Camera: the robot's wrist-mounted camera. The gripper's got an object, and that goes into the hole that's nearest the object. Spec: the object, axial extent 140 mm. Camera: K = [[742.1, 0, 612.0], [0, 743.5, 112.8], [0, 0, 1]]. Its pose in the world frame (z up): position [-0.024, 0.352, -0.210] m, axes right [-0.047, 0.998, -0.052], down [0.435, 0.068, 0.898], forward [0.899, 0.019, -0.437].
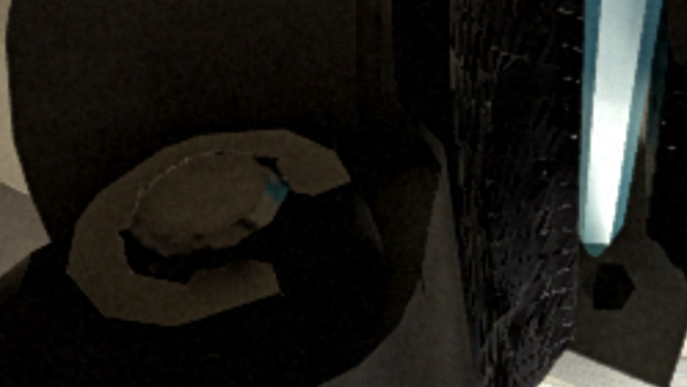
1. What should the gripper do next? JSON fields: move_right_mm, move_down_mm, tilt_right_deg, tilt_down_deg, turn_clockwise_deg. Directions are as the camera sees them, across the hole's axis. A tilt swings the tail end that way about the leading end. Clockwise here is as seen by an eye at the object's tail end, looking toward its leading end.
{"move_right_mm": 2.7, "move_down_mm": 4.7, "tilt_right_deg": -1, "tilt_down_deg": 6, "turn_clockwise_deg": 0}

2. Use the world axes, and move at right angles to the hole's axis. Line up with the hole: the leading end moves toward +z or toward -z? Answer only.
+z

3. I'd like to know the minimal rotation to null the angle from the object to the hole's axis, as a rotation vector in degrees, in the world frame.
[0, 6, 1]

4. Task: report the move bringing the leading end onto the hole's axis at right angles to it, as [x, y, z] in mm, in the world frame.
[0.0, 2.9, 4.6]

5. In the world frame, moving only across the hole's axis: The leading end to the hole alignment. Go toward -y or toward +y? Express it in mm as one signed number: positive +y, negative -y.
3

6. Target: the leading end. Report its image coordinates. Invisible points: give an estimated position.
(593, 255)

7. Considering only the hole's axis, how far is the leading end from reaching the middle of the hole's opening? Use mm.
Can't tell exactly from nearly end-on: about 0 to 13 mm. A look from the side would settle it.

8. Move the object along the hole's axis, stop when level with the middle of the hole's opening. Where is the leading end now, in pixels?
(593, 259)
